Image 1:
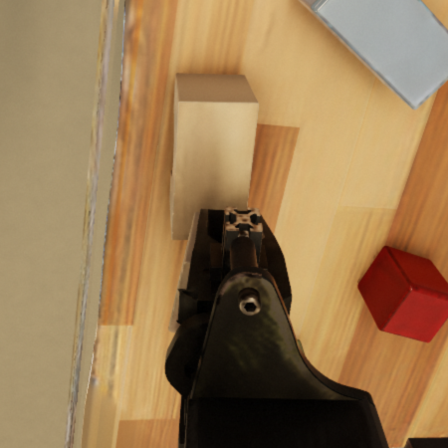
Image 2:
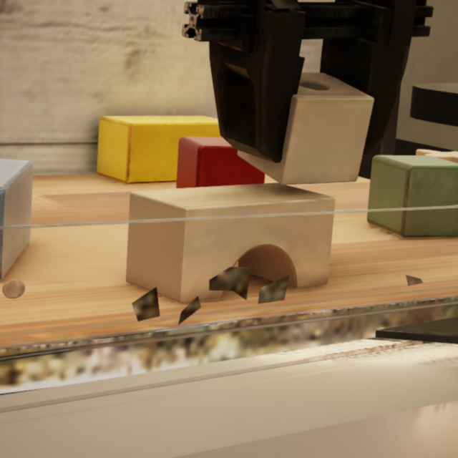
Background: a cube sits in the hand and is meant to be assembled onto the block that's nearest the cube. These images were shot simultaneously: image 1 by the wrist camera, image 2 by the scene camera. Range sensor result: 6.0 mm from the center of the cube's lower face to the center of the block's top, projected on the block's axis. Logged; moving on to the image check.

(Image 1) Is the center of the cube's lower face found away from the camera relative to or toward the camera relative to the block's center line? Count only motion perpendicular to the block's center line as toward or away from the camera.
Away
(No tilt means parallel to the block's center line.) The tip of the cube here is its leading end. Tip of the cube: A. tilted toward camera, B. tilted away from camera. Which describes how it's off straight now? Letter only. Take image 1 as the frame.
B
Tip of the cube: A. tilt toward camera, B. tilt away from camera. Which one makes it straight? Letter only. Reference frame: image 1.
A
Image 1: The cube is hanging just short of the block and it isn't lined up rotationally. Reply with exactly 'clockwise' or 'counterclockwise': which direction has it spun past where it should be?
clockwise
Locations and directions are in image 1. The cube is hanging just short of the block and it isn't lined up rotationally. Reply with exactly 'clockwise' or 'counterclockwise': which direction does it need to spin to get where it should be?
counterclockwise
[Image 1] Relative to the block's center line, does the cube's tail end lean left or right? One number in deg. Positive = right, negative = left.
-10
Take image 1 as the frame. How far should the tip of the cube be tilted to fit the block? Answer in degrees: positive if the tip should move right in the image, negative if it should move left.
-10°
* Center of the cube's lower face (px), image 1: (223, 250)
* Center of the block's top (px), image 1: (213, 175)
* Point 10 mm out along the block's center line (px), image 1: (216, 190)
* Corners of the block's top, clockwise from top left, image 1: (177, 101), (260, 102), (244, 239), (170, 242)
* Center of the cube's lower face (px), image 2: (296, 168)
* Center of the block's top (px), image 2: (235, 193)
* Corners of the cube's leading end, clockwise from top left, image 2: (235, 155), (310, 153), (358, 182), (281, 186)
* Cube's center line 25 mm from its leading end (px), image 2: (309, 96)
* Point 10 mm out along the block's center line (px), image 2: (237, 162)
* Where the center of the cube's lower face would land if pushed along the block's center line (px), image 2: (295, 186)
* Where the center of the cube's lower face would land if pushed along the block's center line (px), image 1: (221, 240)
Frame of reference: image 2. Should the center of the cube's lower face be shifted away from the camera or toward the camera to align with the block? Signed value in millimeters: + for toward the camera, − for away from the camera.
24.2
